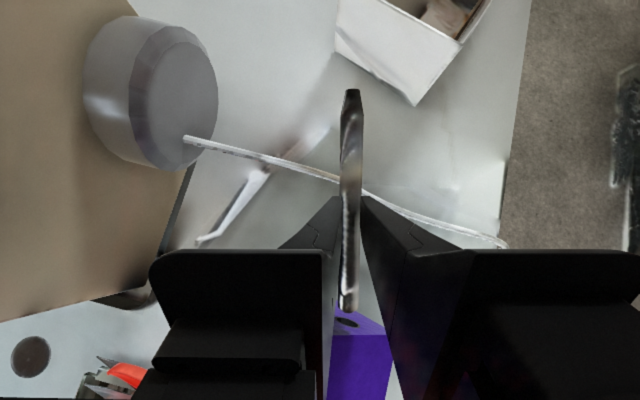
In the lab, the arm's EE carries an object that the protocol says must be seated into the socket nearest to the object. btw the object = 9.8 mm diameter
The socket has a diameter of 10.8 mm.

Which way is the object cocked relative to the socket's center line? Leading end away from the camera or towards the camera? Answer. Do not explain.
Away
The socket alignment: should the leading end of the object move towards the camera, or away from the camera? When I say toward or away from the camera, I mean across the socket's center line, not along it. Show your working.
Leading end at [347, 309], socket at [347, 322]
Gap along the axis ≈ 6.9 mm
Pushed straight in, it lands at [344, 324]
Its miss has a component of 2.9 px towards the camera
Scale that way ≈ 0.58 px/mm
Offset = 2.9 / 0.58 = 5.0 mm
So: Away
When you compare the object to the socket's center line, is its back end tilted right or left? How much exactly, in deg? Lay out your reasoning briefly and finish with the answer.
Leading end at [347, 309]
50 mm back along its center line: [350, 209]
If it were straight, that would be at [371, 211]
The difference has a component of 19.9 px left
At about 2.08 px/mm, that's 19.9 / 2.08 = 9.6 mm
Its back end leans asin(9.6 / 50) = 11° that way, so its leading end points right
So: 11° left
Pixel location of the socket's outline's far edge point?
[348, 319]
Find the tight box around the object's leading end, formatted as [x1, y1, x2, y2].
[338, 304, 357, 315]
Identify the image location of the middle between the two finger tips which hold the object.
[347, 206]
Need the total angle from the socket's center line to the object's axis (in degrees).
24
